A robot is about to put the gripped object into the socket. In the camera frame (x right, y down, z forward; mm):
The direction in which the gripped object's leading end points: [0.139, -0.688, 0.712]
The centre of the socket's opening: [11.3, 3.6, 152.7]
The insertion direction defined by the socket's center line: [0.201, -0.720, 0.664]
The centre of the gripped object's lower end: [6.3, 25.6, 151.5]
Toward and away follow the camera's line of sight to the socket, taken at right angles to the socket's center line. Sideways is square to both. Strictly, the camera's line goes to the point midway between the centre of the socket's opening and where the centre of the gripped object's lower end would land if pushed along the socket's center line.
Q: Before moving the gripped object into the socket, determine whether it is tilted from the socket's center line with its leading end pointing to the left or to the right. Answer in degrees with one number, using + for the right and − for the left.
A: -3

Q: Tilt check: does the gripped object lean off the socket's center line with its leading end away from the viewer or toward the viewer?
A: Away

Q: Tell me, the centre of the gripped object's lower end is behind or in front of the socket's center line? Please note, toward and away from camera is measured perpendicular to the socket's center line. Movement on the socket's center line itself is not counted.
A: Behind

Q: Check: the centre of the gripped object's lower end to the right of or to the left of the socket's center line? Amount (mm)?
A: Left, 0.4 mm
